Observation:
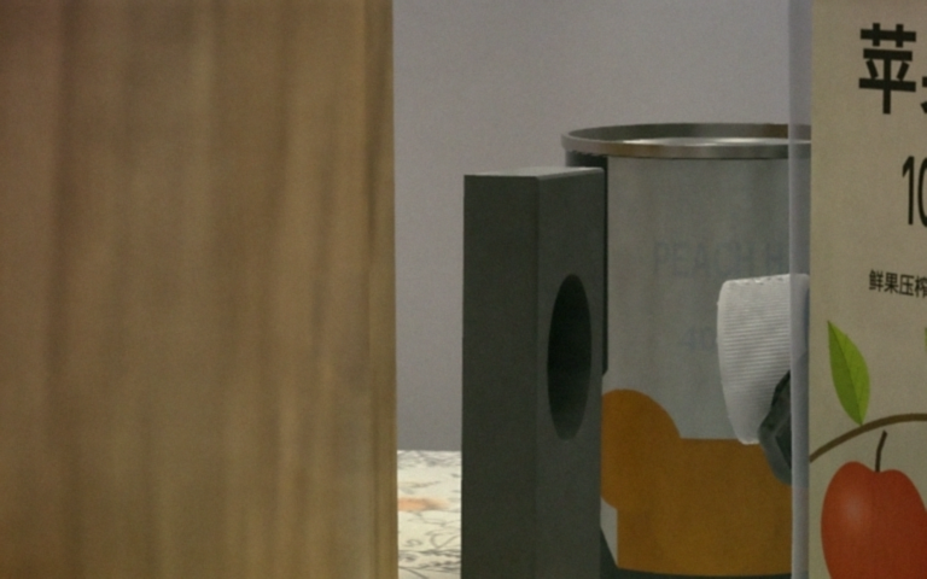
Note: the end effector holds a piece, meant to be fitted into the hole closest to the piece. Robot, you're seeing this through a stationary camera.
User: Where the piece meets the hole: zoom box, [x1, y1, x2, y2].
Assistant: [500, 130, 870, 500]
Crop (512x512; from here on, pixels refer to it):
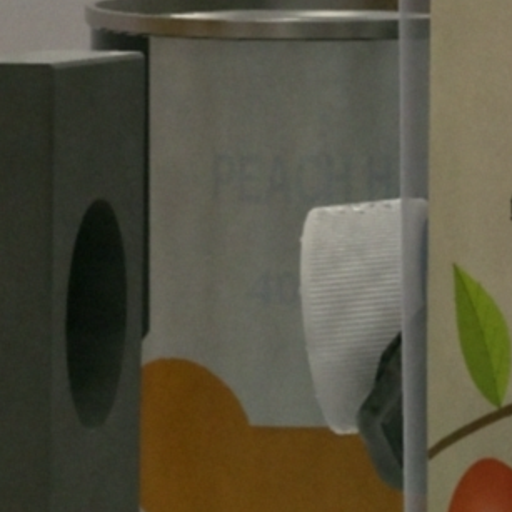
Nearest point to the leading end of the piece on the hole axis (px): (325, 323)
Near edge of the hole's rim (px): (66, 313)
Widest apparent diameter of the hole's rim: 233 px
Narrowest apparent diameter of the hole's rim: 60 px
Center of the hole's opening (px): (97, 315)
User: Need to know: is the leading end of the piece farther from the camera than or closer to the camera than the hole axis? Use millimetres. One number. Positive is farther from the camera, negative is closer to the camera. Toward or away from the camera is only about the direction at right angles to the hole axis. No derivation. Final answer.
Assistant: 0
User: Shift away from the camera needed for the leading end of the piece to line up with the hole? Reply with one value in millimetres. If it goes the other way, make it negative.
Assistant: 0
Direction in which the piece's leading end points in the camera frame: [-0.95, 0.11, 0.28]
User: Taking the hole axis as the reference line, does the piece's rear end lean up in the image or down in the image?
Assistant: Up
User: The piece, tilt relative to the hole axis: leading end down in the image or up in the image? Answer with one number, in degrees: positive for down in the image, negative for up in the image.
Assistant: +8.2
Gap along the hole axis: 31 mm
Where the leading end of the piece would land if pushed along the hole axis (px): (96, 312)
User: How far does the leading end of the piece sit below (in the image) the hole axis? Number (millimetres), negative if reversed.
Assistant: 0
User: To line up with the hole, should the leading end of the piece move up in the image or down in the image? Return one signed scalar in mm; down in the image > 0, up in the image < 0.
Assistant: 0
